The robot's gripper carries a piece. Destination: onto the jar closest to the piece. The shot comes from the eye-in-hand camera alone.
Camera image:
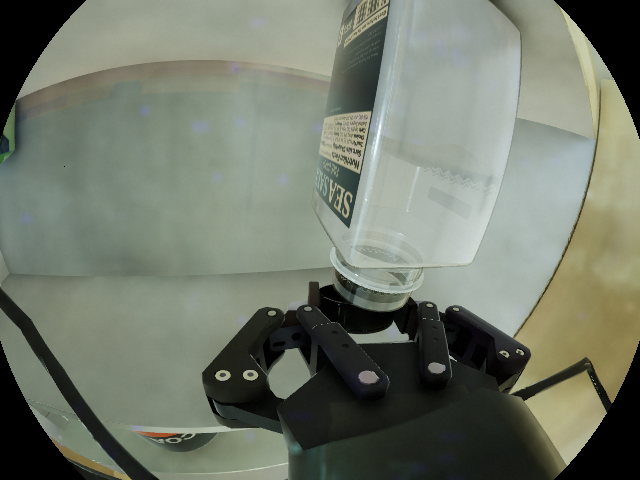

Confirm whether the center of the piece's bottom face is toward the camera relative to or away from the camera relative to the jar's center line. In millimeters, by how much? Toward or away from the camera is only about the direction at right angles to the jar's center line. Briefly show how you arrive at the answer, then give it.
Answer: Leading end at x=357, y=292, jar at x=370, y=284
Gap along the axis ≈ 17.8 mm
Pushed straight on, it lands at x=363, y=271
Its miss has a component of 10.8 px away from the camera
Scale that way ≈ 0.84 px/mm
Offset = 10.8 / 0.84 = 12.9 mm
Answer: Away, 12.9 mm

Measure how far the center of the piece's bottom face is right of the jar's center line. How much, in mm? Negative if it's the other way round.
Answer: -6.9

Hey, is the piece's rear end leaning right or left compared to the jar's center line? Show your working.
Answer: Leading end at x=357, y=292
10 mm back along its center line: x=355, y=305
If it were straight, that would be at x=353, y=303
The difference has a component of 3.0 px right
At about 1.4 px/mm, that's 3.0 / 1.4 = 2.1 mm
Its rear end leans asin(2.1 / 10) = 12° that way, so its leading end points left
Answer: Right

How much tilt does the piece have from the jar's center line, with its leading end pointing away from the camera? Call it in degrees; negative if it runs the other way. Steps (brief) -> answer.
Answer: Leading end at x=357, y=292
10 mm back along its center line: x=355, y=305
If it were straight, that would be at x=353, y=303
The difference has a component of 2.8 px toward the camera
At about 0.88 px/mm, that's 2.8 / 0.88 = 3.2 mm
Its rear end leans asin(3.2 / 10) = 19° that way, so its leading end points away from the camera
Answer: 19
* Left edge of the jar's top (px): x=332, y=272
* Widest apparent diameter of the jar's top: 80 px
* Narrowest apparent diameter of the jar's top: 45 px
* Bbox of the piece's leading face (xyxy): [317, 282, 396, 305]
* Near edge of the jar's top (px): x=363, y=309
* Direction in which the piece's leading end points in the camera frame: [0.05, -1.00, -0.06]
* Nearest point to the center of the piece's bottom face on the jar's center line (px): x=363, y=306
